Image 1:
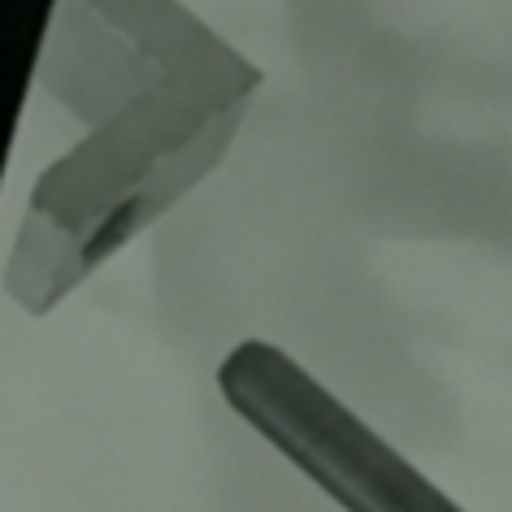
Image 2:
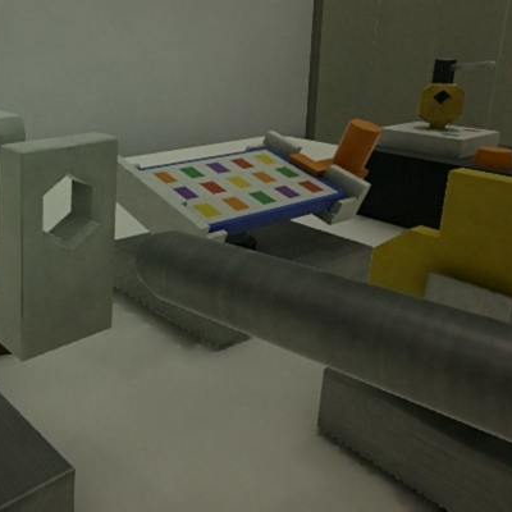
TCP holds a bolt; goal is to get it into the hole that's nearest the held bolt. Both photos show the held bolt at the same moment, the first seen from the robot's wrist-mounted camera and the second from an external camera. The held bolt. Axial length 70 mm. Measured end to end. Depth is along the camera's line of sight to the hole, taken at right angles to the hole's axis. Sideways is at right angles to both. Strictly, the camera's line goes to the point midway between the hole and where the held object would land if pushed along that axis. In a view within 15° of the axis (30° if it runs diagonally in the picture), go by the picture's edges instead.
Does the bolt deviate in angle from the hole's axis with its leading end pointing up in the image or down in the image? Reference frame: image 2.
Down
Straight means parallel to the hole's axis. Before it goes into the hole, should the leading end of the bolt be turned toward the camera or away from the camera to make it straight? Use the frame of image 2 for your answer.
away
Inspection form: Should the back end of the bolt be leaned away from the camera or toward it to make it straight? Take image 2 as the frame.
The back end should be leaned 3° toward the camera.
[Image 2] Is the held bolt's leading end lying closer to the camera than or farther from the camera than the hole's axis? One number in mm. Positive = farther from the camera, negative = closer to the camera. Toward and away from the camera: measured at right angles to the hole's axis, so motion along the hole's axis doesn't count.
-3
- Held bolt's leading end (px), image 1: (233, 357)
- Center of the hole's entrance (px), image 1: (115, 227)
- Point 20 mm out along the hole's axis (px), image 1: (254, 353)
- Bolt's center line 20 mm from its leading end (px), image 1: (374, 482)
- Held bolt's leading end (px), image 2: (149, 257)
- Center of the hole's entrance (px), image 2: (72, 210)
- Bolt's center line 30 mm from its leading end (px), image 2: (474, 368)
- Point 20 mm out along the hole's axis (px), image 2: (180, 255)
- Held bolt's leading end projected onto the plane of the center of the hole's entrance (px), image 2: (54, 214)
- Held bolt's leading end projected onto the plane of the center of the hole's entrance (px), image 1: (108, 243)
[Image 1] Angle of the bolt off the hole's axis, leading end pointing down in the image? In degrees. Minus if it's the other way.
0
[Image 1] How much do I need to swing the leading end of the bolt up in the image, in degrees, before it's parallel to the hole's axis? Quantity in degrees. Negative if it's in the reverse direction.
0
